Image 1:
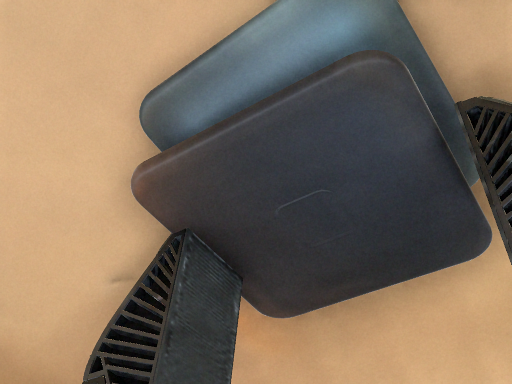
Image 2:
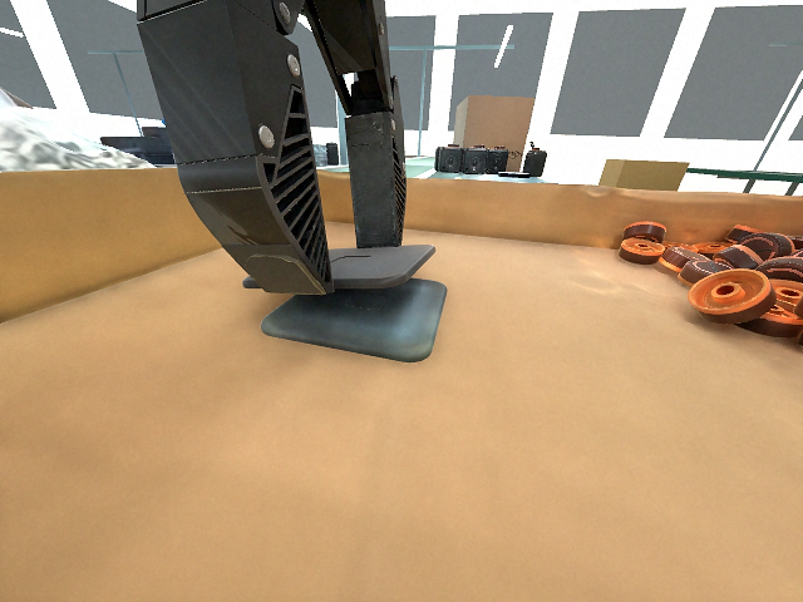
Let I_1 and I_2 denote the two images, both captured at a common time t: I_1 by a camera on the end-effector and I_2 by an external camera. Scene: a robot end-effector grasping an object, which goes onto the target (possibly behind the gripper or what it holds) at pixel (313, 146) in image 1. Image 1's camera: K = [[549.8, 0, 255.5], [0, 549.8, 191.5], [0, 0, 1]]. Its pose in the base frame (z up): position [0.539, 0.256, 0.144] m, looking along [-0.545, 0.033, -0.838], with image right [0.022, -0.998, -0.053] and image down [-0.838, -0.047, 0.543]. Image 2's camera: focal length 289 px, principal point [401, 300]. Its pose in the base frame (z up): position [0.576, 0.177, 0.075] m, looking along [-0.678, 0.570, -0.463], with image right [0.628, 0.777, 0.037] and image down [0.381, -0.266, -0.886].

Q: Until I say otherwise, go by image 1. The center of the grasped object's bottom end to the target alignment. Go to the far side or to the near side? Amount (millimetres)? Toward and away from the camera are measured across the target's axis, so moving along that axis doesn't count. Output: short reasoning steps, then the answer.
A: Image 1: leading end at [315, 211], target at [313, 146]
Image 2: leading end at [351, 265], target at [366, 299]
Let g be the gap along the axis, d the offset away from image 1's camera, and s the offset to the right in image 1
s ≈ -0.6 mm
In image 1 it looks 17.2 mm out along the axis: 0.47 g + 0.88 d = 17.2
In image 2 it looks 17.0 mm out along the axis: 0.89 g + 0.35 d - 0.3 s = 17.0
Solving: g = 14.2 mm, d = 12.0 mm
So: Near side, 12.0 mm
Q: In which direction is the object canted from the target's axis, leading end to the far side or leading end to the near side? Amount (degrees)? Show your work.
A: If it were straight, the object would be seen about 35° from end-on
It's seen about 46° from end-on
Its back end leans 46 - 35 = 11° to the far side, so its leading end points to the near side
So: Near side, 11°
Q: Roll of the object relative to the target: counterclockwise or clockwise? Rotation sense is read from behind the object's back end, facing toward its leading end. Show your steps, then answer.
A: Across its leading end, its midline runs from [203, 256] to [453, 155]
Matched to the target, that would run from [208, 260] to [450, 150]
So it's rolled about 3° clockwise
So: Clockwise
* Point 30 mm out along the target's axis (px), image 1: [318, 208]
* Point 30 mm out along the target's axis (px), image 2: [365, 240]
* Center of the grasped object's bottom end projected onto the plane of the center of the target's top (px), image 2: [352, 291]
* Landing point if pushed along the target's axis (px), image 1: [313, 182]
